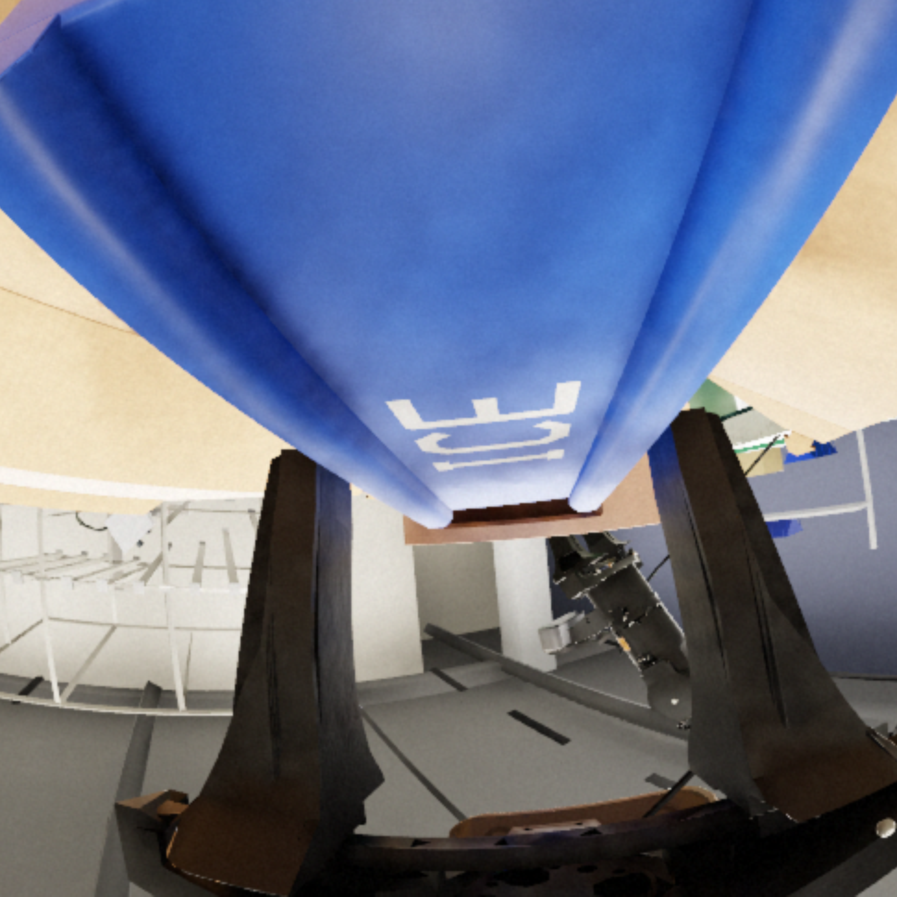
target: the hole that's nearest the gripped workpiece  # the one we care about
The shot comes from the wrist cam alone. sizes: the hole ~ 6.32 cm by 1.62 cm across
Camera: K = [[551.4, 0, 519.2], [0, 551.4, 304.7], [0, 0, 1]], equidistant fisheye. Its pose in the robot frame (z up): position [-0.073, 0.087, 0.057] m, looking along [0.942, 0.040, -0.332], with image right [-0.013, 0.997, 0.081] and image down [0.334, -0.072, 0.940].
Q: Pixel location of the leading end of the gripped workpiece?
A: x=509, y=500
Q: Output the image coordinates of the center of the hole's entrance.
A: x=517, y=502
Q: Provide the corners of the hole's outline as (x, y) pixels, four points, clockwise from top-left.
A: x=431, y=486, x=599, y=473, x=603, y=515, x=434, y=529
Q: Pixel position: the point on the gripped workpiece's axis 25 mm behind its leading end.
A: x=507, y=489
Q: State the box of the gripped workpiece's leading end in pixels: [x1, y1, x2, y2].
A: [423, 470, 598, 528]
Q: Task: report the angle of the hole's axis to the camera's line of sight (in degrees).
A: 1
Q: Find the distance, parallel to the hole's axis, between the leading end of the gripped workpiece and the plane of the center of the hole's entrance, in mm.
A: Hard to tell from nearly end-on: roughly 0 to 16 mm. A side view would settle it.
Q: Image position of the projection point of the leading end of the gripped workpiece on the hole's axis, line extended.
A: x=517, y=502
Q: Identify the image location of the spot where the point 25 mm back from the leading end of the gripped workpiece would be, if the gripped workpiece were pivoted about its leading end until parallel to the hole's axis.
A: x=509, y=501
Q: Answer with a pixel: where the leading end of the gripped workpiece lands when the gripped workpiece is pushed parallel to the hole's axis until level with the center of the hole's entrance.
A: x=509, y=500
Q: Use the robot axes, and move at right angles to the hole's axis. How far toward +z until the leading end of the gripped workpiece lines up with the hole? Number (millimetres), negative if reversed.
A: 1.0
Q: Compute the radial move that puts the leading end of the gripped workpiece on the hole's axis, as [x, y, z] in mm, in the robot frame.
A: [0.0, 2.6, 1.0]
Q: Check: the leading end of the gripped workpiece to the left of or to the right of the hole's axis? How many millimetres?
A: 2.7 mm left
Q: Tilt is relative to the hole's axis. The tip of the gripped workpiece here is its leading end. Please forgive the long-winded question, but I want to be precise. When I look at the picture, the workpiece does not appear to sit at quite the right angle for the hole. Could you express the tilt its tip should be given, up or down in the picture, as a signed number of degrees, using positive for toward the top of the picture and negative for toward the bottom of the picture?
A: +9°
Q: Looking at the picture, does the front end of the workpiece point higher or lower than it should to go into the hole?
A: lower
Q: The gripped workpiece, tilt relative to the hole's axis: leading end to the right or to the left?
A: Right
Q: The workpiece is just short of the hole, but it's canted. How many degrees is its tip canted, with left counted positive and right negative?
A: -2°
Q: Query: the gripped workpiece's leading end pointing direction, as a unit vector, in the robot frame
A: [0.99, 0.02, 0.16]
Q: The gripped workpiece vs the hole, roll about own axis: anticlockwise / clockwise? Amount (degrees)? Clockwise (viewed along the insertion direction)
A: 2° anticlockwise
